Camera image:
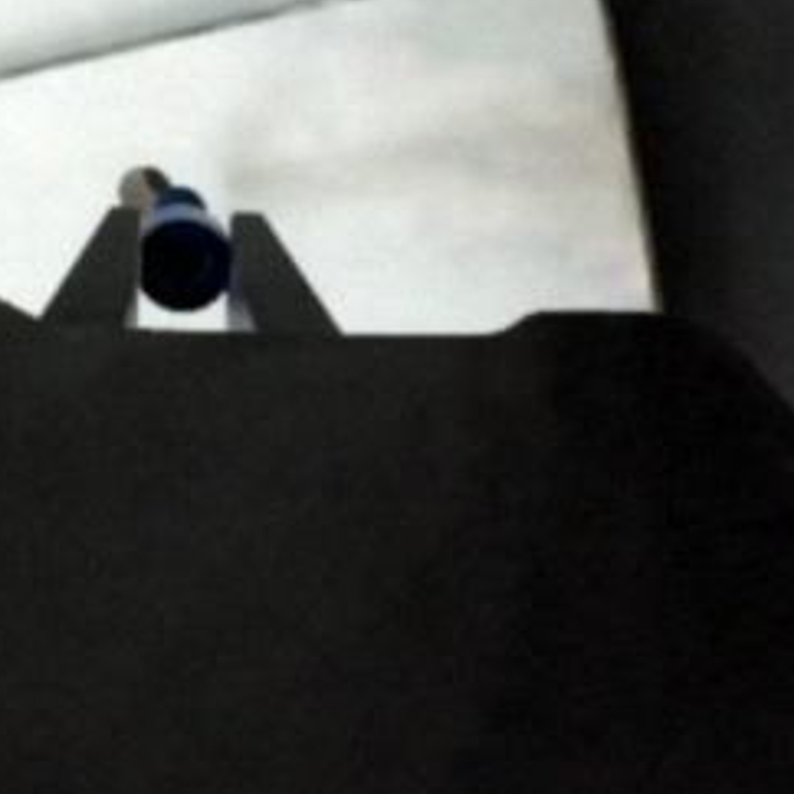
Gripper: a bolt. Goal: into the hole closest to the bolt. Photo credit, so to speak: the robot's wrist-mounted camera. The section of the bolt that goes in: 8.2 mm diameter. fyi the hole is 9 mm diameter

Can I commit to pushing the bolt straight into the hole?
No. Tilt the bolt's rear end 16° left, pivoting on its leading end. Shift the bolt 7.7 mm left. Then guide it straight in.
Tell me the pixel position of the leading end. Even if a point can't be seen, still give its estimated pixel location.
[179, 211]
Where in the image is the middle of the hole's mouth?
[145, 193]
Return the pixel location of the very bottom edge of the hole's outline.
[146, 221]
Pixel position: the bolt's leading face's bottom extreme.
[179, 238]
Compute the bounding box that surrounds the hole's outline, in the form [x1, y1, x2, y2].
[118, 166, 172, 221]
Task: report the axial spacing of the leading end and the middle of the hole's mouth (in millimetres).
7.8
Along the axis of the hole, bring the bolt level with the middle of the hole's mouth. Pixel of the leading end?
[192, 199]
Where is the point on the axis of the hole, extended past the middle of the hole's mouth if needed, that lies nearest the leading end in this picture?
[130, 206]
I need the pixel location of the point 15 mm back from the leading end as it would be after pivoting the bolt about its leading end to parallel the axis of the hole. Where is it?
[151, 239]
